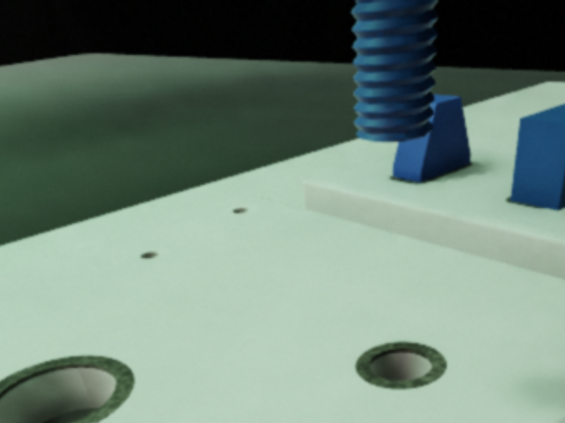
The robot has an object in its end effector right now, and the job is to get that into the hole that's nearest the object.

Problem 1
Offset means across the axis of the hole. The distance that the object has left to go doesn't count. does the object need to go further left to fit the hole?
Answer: no
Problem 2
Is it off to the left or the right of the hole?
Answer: left
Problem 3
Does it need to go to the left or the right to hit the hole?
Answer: right
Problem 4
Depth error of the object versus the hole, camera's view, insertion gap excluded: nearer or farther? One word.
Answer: nearer
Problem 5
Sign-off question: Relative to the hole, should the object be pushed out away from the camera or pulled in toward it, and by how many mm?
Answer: Out away from the camera, 2 mm
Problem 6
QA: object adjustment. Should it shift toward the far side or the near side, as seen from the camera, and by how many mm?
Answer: Far side, 2 mm
